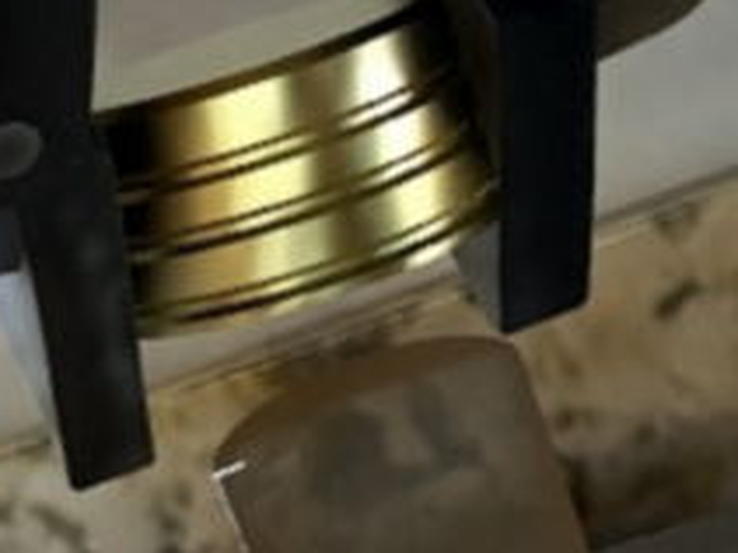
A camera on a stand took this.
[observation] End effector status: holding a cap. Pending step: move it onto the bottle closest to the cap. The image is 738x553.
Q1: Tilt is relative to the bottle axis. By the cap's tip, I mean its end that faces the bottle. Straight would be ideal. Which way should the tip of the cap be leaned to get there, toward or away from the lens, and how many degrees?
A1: Away from the lens, 7°

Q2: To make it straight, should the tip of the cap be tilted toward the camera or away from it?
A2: The tip should be tilted 7° away from the camera.

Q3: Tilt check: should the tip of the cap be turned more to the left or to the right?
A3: right

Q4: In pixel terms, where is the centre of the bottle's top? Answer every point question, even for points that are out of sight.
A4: (366,411)

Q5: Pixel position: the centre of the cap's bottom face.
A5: (307,265)

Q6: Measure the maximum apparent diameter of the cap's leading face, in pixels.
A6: 420 px

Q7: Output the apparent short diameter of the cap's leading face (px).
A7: 78 px

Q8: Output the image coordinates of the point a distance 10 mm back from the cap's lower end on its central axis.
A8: (267,135)

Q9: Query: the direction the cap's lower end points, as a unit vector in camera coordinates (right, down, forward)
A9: [0.31, 0.90, 0.32]

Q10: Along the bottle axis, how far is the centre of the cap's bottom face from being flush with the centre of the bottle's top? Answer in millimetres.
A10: 12.2 mm

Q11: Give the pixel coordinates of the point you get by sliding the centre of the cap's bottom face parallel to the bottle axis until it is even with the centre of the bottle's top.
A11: (362,411)

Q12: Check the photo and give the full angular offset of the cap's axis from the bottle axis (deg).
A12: 7 degrees
